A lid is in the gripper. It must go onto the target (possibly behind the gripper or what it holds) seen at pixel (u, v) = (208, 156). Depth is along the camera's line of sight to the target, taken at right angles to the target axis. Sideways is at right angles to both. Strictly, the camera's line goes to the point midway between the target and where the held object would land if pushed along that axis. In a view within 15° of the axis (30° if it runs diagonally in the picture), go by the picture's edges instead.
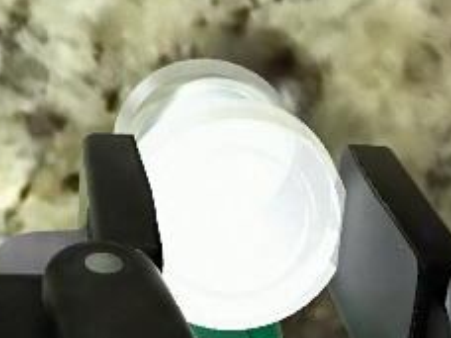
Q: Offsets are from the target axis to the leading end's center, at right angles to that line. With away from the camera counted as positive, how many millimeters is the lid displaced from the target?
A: -4.4 mm

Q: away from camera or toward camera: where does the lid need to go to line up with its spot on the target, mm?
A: away from camera, 4.4 mm

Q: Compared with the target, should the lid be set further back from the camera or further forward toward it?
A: Further back

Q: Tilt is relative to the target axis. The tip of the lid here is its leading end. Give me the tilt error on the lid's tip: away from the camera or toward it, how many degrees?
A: Toward the camera, 4°

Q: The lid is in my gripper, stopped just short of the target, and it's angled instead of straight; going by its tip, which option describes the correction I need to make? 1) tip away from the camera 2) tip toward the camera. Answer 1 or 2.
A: 1
